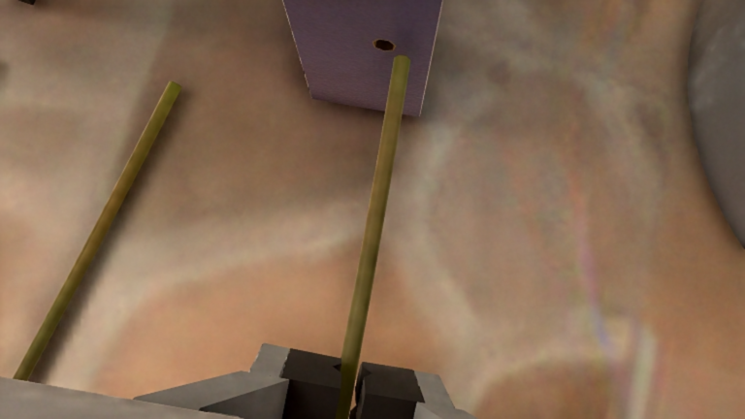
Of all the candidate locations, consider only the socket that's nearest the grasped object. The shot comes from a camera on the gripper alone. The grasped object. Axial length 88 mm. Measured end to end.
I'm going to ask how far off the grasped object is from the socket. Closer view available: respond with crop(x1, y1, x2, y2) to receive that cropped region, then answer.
crop(350, 30, 520, 200)
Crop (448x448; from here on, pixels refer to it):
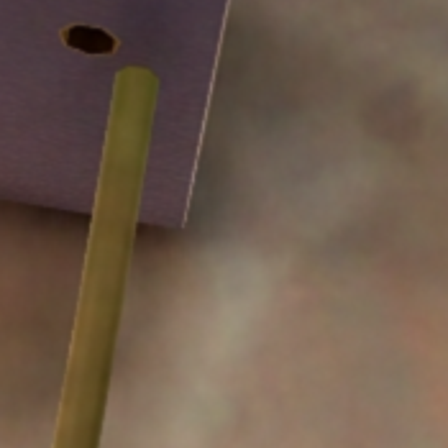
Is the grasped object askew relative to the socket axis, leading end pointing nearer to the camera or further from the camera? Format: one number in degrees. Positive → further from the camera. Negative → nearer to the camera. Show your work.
Leading end at x=137, y=77
30 mm back along its center line: x=80, y=399
If it were straight, that would be at x=75, y=408
The difference has a component of 8.6 px nearer to the camera
At about 3.14 px/mm, that's 8.6 / 3.14 = 2.7 mm
Its rear end leans asin(2.7 / 30) = 5° that way, so its leading end points further from the camera
Answer: 5
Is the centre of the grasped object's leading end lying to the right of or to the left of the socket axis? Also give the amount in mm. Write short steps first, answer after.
Leading end at x=137, y=77, socket at x=89, y=39
Gap along the axis ≈ 2.9 mm
Pushed straight in, it lands at x=143, y=47
Its miss has a component of 54.6 px to the right
Scale that way ≈ 11.49 px/mm
Offset = 54.6 / 11.49 = 4.8 mm
Answer: Right, 4.8 mm
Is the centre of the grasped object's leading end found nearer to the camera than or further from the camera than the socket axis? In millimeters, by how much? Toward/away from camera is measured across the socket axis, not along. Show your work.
Leading end at x=137, y=77, socket at x=89, y=39
Gap along the axis ≈ 2.9 mm
Pushed straight in, it lands at x=143, y=47
Its miss has a component of 3.2 px nearer to the camera
Scale that way ≈ 5.81 px/mm
Offset = 3.2 / 5.81 = 0.6 mm
Answer: Nearer, 0.6 mm
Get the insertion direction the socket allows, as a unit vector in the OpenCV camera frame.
[0.18, -0.96, 0.20]
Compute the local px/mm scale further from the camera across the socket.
5.8
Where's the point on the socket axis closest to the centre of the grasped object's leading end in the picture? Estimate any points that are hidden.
x=83, y=70
